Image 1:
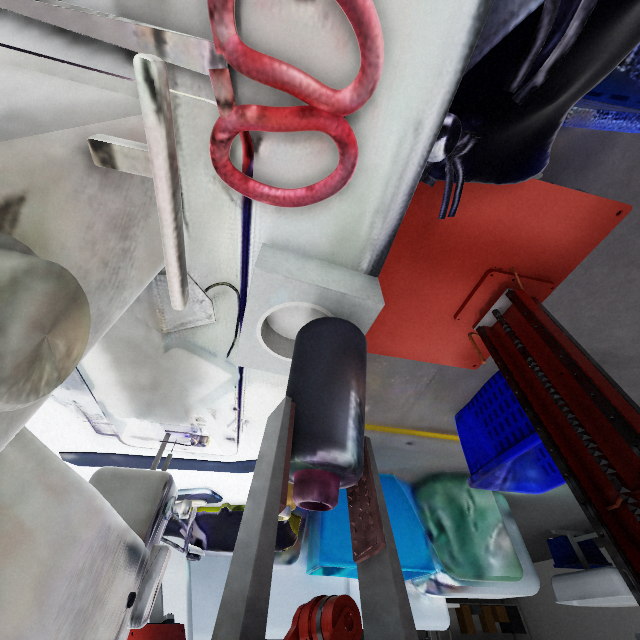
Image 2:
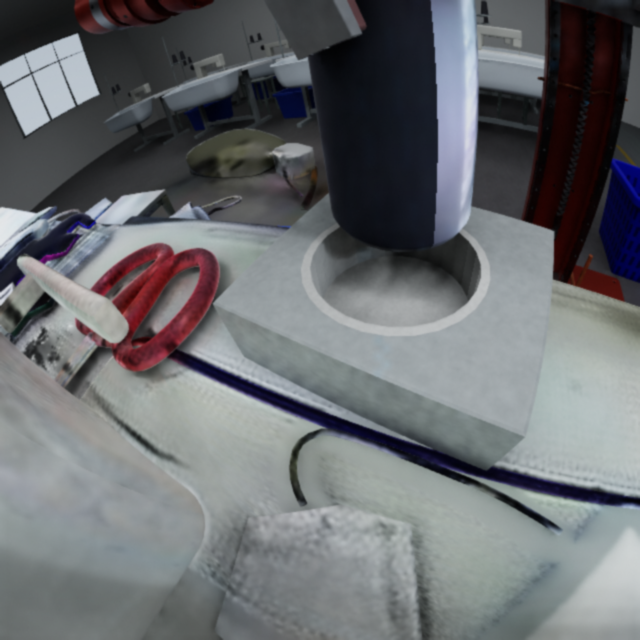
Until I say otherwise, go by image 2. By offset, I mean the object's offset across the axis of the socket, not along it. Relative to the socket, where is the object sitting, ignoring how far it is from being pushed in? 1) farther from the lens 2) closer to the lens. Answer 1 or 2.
1
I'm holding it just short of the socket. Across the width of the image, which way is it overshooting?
To the right.
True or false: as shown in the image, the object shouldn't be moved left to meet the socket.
False
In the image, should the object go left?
Yes
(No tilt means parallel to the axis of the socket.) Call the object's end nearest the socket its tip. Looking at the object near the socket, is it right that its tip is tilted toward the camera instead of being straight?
No
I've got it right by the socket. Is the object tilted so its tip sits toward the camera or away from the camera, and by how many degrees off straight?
Tip away from the camera, 5°
